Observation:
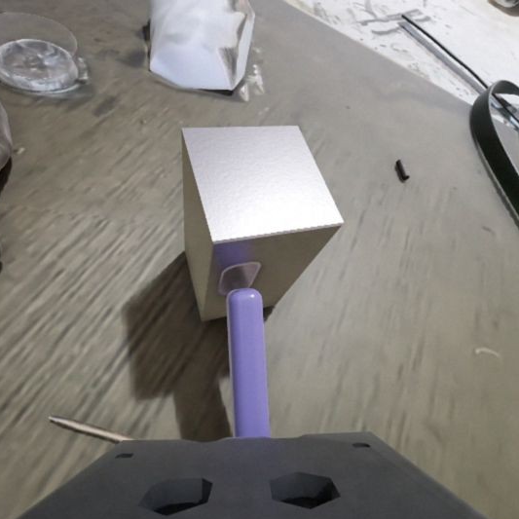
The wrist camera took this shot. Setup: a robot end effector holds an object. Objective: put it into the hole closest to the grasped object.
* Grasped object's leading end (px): [242, 288]
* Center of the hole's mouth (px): [237, 280]
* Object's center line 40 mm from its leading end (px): [248, 405]
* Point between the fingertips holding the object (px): [252, 461]
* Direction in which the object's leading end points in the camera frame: [-0.05, -1.00, 0.04]
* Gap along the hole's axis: 4 mm
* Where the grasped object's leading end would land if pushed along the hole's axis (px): [239, 278]
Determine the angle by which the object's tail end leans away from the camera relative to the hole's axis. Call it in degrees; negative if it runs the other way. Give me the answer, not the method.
19
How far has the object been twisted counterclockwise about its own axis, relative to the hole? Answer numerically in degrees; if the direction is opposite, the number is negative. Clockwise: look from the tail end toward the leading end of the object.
7
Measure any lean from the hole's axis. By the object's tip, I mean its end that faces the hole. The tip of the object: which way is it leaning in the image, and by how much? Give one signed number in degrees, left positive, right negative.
-13°
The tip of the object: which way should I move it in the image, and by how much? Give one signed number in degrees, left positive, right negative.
13°
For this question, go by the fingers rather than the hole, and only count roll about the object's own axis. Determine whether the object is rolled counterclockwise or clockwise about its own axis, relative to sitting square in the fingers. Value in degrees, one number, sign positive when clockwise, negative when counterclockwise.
7
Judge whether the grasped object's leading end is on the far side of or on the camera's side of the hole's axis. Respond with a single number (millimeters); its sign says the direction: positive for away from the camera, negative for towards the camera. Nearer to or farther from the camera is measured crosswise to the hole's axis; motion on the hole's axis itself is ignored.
-1
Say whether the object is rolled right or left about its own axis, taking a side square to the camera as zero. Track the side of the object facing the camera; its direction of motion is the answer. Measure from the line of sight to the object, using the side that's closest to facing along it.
Right
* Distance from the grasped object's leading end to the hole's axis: 1 mm
